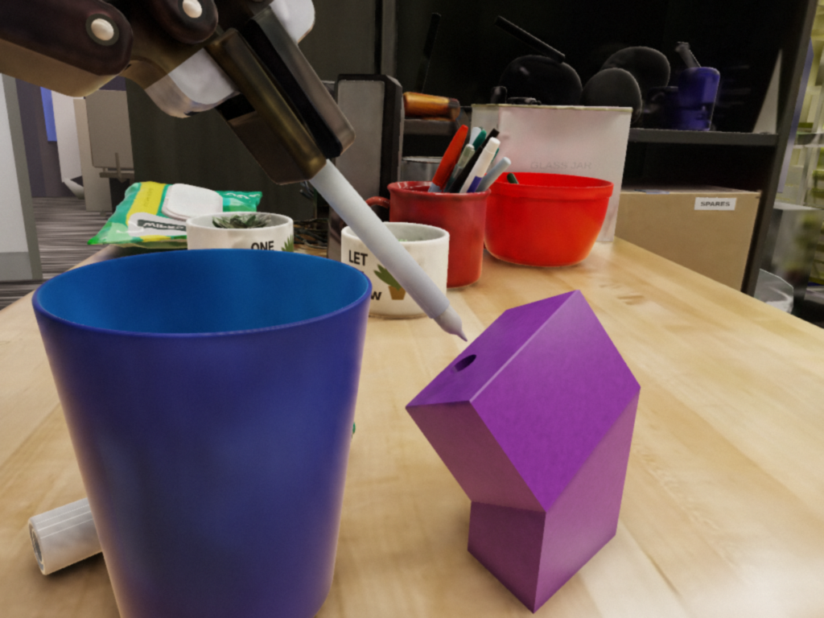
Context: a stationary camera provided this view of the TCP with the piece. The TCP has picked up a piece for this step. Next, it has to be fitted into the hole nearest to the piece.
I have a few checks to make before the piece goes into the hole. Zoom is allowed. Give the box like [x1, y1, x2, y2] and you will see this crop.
[400, 250, 550, 400]
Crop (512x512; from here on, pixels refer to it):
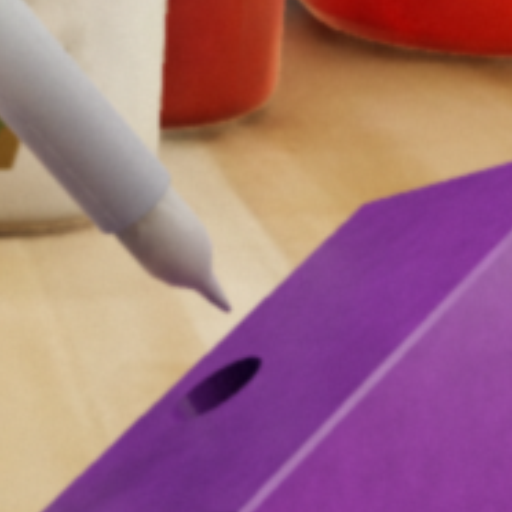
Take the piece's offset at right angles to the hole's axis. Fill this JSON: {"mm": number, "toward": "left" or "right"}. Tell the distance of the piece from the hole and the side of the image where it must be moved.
{"mm": 5.0, "toward": "left"}
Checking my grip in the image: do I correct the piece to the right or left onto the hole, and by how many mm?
Left, 5.0 mm
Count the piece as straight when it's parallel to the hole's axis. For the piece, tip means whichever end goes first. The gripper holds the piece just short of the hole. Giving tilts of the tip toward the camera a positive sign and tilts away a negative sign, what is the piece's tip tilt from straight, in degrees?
-10°
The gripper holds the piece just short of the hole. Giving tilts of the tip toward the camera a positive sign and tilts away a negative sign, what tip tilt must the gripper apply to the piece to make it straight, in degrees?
+10°
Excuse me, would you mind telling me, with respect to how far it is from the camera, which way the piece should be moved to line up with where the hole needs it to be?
Farther from the camera
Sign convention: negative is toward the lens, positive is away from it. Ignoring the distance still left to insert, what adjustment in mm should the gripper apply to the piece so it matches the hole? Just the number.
4.9
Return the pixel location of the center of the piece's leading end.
(228, 310)
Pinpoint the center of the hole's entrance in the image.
(216, 388)
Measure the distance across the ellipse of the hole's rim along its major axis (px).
107
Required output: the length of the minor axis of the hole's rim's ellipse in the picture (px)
30
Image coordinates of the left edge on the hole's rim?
(171, 418)
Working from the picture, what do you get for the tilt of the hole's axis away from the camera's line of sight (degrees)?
74
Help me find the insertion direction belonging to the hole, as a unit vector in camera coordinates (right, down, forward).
[0.56, 0.81, 0.16]
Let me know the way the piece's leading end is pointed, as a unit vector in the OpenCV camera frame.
[0.63, 0.71, 0.33]
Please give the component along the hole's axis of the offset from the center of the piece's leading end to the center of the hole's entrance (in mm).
6.9
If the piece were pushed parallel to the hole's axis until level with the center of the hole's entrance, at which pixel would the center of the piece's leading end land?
(269, 370)
